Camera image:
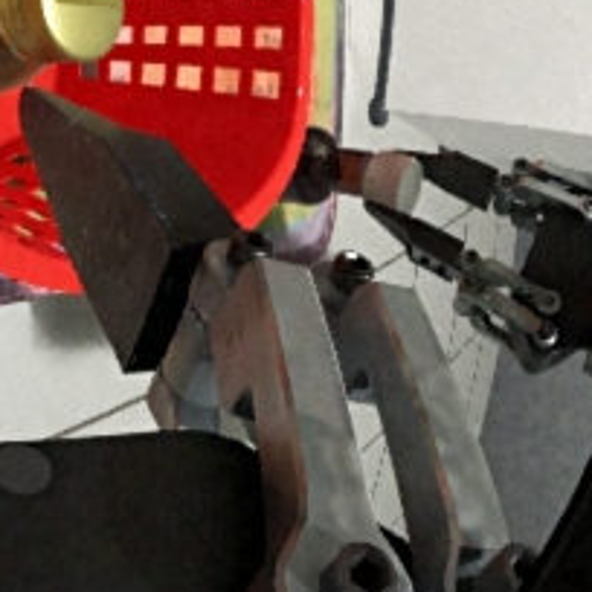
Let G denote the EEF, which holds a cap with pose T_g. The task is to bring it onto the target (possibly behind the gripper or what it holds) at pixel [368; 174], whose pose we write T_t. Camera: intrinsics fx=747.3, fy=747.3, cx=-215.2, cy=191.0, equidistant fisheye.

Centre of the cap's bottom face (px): (376, 179)
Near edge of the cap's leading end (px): (364, 177)
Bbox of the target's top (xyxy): [359, 150, 376, 198]
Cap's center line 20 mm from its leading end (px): (408, 190)
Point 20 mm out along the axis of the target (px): (401, 179)
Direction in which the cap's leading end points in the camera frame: [-0.30, -0.28, 0.91]
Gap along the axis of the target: 5.9 mm
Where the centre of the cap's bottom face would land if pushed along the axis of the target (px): (367, 177)
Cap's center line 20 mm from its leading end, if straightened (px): (410, 184)
